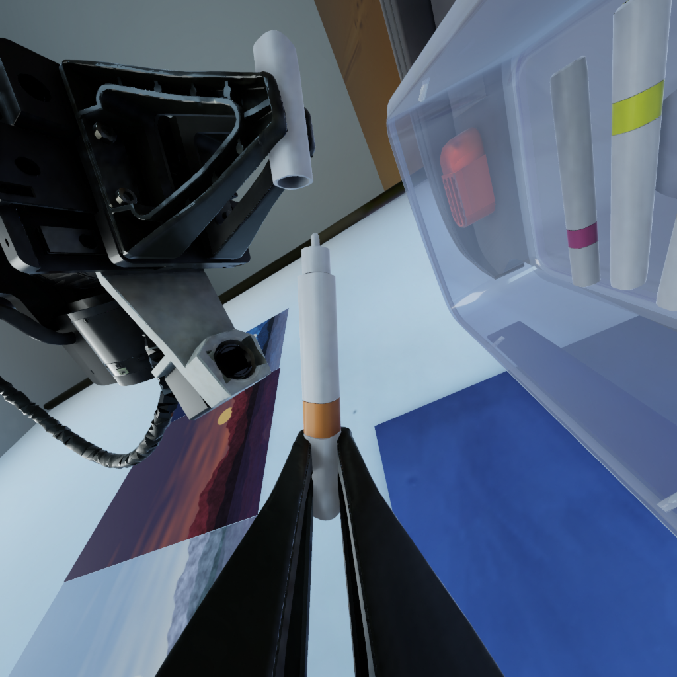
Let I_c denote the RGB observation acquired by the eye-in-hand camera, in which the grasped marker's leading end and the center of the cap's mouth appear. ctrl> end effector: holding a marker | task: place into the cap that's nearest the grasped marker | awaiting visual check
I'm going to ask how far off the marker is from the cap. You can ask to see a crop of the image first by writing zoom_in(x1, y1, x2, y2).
zoom_in(200, 170, 410, 380)
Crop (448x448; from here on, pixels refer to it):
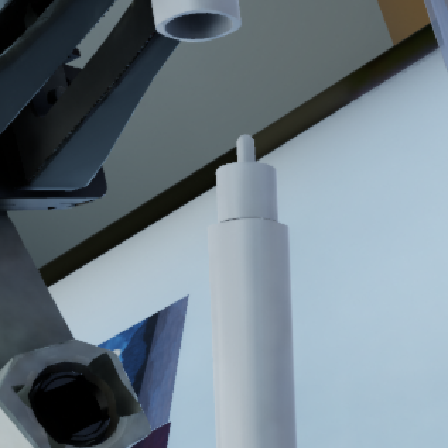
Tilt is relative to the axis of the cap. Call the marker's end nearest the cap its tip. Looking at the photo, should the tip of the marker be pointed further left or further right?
It should be pointed further left.
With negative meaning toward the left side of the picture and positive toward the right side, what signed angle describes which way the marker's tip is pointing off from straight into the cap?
+5.4°
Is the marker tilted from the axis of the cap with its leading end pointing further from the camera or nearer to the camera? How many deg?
12.4° further
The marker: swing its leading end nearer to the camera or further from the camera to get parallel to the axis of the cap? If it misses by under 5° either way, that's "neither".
nearer
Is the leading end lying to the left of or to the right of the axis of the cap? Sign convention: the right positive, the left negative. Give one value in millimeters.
5.2
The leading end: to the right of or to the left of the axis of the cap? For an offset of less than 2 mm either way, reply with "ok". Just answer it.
right
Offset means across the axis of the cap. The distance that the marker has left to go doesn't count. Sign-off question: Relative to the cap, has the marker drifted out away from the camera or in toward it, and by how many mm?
In toward the camera, 1.3 mm
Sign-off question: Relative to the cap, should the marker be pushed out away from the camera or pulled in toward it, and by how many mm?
Out away from the camera, 1.3 mm
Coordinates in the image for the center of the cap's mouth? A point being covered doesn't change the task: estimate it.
(199, 26)
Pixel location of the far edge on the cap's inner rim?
(201, 38)
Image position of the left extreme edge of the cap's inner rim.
(164, 29)
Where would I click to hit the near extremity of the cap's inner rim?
(196, 12)
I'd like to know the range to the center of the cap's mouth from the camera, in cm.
10.1 cm
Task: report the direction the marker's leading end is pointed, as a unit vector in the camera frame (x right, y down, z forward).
[-0.04, -1.00, -0.03]
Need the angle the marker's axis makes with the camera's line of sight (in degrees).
68.3
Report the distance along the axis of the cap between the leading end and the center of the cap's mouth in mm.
17.3 mm
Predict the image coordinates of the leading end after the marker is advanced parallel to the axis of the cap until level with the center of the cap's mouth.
(230, 20)
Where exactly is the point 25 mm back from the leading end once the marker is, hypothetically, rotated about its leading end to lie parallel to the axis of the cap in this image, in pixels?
(263, 282)
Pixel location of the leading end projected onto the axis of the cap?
(215, 139)
